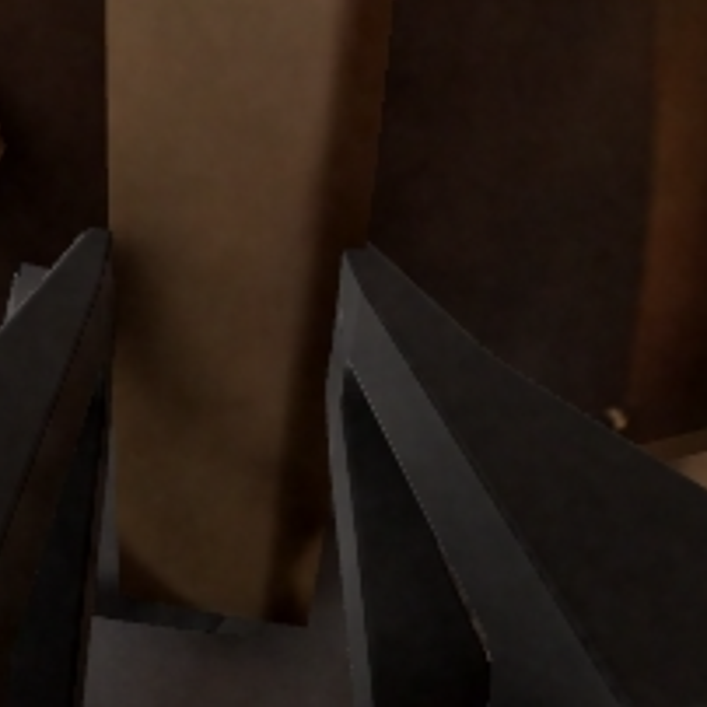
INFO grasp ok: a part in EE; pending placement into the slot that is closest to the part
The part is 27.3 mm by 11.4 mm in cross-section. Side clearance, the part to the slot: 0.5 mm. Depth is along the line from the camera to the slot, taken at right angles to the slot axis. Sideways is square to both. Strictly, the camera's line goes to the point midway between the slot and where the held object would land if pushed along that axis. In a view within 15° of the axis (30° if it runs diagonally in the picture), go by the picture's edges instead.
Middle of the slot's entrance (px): (172, 592)
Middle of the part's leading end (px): (220, 583)
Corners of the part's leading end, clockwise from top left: (139, 539), (317, 568), (307, 627), (119, 594)
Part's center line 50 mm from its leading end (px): (237, 320)
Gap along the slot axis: 6 mm
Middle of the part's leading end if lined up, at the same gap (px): (183, 574)
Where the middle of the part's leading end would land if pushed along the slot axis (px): (208, 600)
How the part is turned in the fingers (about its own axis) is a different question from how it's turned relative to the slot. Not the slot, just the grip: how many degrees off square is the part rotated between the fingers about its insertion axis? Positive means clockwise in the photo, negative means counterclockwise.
12°
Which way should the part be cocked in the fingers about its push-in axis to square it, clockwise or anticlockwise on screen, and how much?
anticlockwise, 12°
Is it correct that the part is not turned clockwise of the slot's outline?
No
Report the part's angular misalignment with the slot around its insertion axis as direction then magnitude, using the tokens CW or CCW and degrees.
CW 14
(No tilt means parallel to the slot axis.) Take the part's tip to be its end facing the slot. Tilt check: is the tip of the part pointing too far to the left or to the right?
right
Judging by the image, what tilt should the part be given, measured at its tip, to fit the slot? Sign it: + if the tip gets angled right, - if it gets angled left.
-17°
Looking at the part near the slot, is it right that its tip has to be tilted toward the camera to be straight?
No
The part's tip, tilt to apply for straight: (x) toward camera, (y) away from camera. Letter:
y
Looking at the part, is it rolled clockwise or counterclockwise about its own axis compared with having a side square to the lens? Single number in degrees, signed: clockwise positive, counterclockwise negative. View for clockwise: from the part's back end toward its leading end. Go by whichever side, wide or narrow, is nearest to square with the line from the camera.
8
